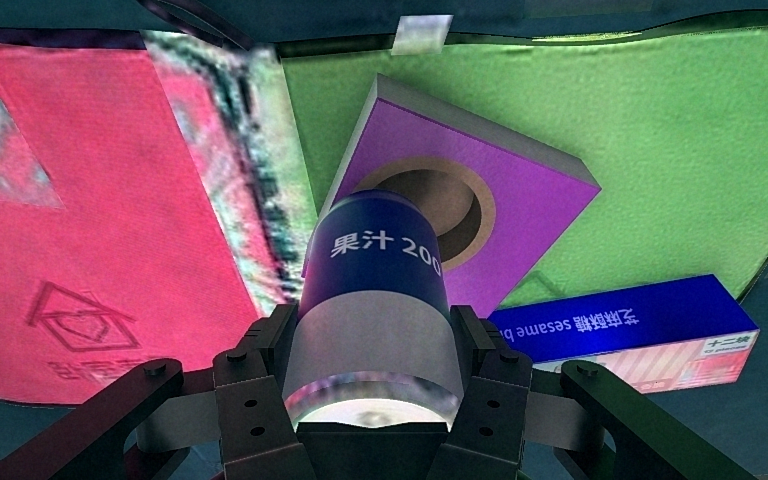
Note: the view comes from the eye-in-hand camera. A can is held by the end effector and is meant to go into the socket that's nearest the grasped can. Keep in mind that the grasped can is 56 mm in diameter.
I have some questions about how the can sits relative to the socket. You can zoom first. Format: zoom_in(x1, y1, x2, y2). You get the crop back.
zoom_in(230, 20, 670, 460)
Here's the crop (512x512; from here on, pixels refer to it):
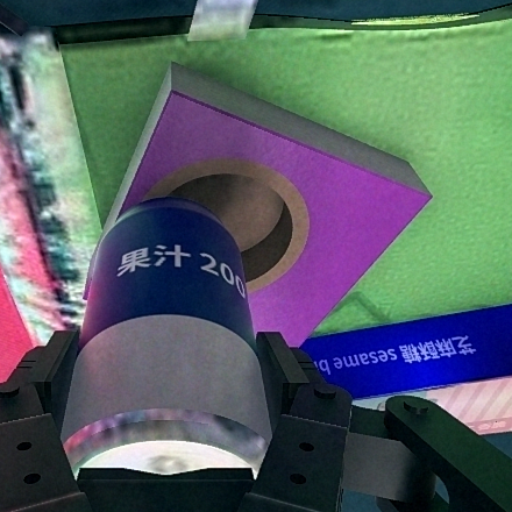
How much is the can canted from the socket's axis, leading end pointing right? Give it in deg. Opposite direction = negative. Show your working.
Leading end at (168, 249)
50 mm back along its center line: (167, 341)
If it were straight, that would be at (167, 345)
The difference has a component of 0.7 px right
At about 3.06 px/mm, that's 0.7 / 3.06 = 0.2 mm
Its tail end leans asin(0.2 / 50) = 0° that way
Answer: 0
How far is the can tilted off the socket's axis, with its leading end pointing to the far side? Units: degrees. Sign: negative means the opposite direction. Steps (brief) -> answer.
If it were straight, the can would be seen about 39° from end-on
It's seen about 37° from end-on
Its tail end leans 39 - 37 = 2° to the near side, so its leading end points to the far side
Answer: 2
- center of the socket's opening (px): (220, 236)
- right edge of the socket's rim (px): (292, 232)
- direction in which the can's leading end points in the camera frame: [-0.01, -0.61, 0.79]
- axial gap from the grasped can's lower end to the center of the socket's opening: 5.8 mm
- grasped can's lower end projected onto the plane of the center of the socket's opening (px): (169, 240)
